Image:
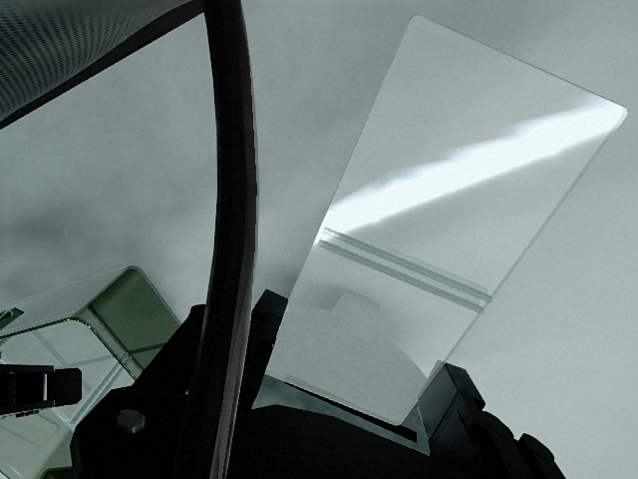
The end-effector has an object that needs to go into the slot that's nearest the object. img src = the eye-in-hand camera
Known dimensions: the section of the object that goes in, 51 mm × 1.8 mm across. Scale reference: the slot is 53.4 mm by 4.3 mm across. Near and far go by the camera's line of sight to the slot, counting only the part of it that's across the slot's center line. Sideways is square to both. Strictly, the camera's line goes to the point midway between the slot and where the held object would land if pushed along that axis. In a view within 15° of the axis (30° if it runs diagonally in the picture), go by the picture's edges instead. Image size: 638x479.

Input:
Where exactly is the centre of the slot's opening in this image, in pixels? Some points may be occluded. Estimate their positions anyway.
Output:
(352, 408)

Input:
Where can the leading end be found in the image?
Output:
(328, 397)

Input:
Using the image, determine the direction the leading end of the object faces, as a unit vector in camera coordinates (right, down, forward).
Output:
[-0.36, 0.82, 0.44]

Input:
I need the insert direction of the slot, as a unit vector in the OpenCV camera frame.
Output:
[-0.42, 0.74, 0.52]

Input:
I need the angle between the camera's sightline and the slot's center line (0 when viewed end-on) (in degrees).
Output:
43 degrees

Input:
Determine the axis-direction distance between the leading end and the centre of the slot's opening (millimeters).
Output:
7.2 mm

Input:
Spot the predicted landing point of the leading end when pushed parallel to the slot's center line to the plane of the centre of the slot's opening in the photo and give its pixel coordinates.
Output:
(319, 408)

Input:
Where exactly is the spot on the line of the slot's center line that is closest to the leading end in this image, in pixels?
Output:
(361, 397)

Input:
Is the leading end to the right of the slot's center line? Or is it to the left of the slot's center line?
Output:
left

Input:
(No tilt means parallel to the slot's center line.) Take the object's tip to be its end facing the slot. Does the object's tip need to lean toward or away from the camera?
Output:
It needs to lean away from the camera.

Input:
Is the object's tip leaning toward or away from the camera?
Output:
It's leaning toward the camera.

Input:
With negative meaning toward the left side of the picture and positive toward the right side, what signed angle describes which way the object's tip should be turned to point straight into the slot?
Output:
-7°

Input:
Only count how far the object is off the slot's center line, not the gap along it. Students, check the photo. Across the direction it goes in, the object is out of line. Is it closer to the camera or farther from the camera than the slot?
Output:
Closer

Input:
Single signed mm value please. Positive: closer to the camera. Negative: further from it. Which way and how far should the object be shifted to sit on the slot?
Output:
-10.7

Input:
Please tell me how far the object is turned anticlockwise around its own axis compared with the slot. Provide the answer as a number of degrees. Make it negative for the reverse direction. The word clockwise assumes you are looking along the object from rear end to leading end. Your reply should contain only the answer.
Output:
-1
